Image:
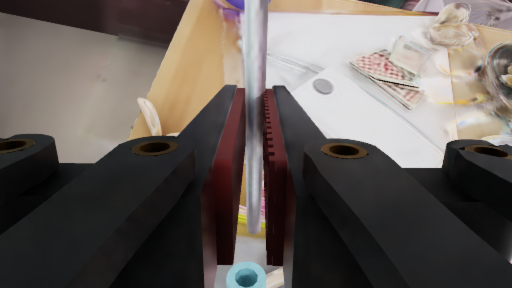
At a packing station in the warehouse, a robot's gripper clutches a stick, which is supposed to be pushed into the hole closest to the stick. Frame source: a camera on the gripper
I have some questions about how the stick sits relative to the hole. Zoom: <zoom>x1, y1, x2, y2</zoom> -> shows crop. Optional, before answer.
<zoom>170, 138, 320, 288</zoom>
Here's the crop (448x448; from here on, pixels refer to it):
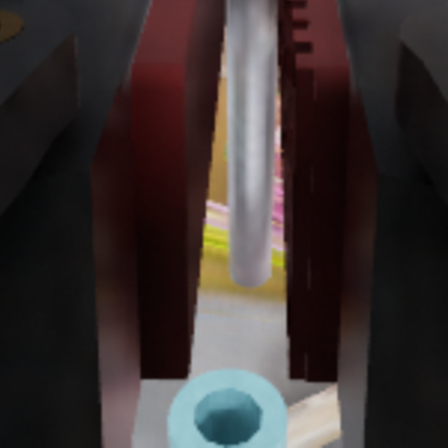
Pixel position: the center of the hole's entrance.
(228, 416)
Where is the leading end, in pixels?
(250, 270)
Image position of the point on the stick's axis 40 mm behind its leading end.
(252, 94)
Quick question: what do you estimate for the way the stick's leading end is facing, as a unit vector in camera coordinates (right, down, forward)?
[-0.01, 0.76, 0.64]
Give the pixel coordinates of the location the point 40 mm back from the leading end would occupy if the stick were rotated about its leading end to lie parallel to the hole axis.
(250, 67)
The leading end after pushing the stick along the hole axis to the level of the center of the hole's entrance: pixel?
(250, 380)
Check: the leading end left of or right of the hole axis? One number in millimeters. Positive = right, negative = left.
3.8
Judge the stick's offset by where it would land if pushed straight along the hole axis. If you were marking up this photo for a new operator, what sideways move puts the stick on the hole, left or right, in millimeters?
Left, 3.8 mm
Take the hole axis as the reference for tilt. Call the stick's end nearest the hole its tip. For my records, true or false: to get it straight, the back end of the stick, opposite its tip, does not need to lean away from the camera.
False
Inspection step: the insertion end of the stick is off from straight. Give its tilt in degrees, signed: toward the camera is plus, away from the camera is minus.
-8°
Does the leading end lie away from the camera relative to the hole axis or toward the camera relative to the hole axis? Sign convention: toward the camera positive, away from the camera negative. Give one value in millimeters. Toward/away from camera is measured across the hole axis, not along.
-7.4
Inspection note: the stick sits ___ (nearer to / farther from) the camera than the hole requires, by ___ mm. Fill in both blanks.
Farther from, 7.4 mm
